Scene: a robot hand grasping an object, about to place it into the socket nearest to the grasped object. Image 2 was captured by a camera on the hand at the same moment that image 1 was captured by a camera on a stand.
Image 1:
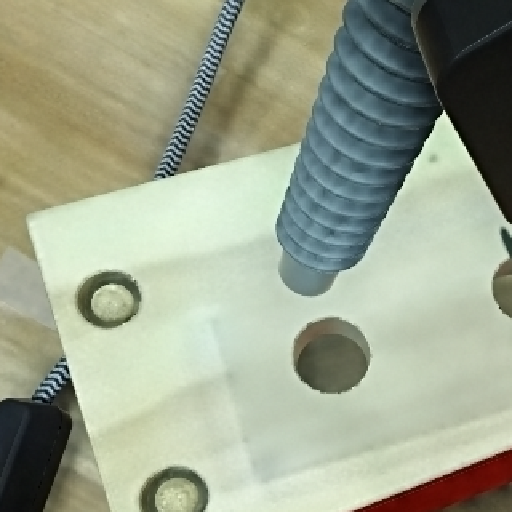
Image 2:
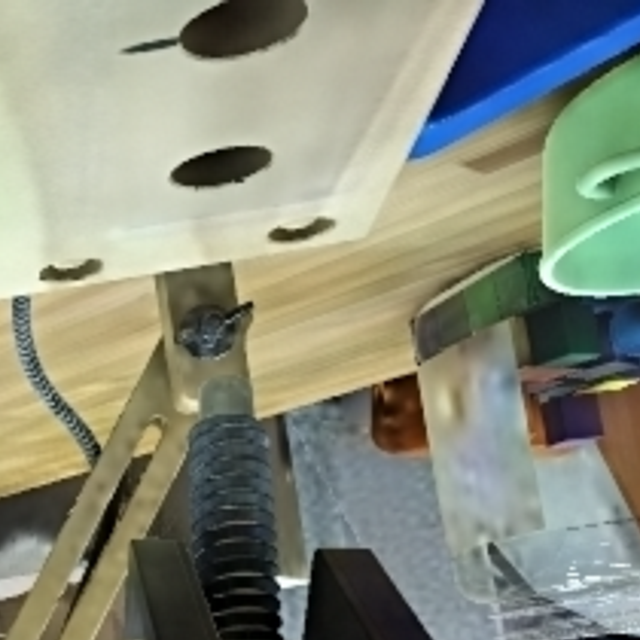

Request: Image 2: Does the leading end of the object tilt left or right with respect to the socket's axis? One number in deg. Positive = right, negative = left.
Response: 5

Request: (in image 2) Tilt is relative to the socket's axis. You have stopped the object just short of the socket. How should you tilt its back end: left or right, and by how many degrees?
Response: Right, 5°

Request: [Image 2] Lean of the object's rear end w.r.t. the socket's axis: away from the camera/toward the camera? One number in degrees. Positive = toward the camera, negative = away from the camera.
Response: 21

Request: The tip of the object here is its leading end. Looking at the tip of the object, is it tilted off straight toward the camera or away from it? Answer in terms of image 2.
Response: Away

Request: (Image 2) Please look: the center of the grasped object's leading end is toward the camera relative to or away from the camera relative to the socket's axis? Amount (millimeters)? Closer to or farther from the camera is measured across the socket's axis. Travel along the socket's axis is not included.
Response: Away, 1.6 mm

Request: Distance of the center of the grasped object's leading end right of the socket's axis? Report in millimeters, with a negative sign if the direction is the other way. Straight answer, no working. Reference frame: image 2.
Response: -4.2
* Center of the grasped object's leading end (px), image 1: (305, 274)
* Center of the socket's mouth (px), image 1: (332, 354)
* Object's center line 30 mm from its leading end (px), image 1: (385, 86)
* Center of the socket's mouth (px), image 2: (221, 168)
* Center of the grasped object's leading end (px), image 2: (225, 387)
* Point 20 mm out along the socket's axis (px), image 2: (244, 308)
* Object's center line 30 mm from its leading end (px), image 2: (236, 584)
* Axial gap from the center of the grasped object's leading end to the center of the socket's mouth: 30.1 mm
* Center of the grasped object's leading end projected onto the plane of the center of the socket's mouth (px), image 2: (192, 179)
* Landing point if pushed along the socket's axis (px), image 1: (313, 338)
